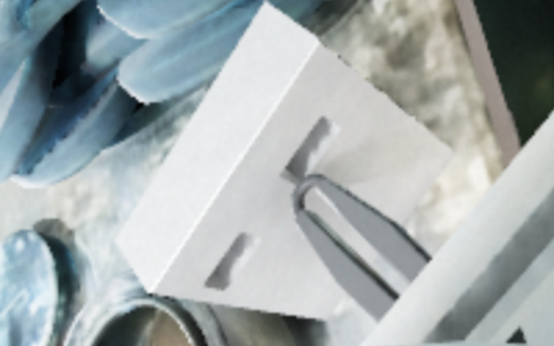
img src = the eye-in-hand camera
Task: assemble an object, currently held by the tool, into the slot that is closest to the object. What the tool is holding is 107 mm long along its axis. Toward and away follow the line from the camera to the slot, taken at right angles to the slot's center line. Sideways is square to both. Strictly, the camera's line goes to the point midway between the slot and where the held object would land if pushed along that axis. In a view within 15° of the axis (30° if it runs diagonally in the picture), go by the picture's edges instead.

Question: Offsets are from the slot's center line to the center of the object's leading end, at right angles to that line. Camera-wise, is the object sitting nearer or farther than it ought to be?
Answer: farther
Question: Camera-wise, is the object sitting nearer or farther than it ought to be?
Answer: farther
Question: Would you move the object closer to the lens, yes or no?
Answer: Yes
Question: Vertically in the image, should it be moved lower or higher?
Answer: Higher
